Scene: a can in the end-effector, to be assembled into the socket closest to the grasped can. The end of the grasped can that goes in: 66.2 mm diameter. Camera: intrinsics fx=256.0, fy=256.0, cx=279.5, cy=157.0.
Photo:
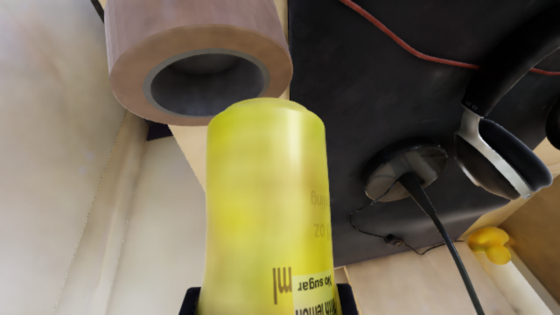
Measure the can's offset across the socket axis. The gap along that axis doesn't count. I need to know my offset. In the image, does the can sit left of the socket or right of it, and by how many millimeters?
Right of it, 29 mm
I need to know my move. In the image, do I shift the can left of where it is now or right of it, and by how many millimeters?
Left of it, 29 mm
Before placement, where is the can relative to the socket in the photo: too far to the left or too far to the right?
It's too far to the right.
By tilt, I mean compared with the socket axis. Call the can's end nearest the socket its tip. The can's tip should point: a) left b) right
a
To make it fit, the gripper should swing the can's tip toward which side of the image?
Left
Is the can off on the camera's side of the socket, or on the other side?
the camera's side
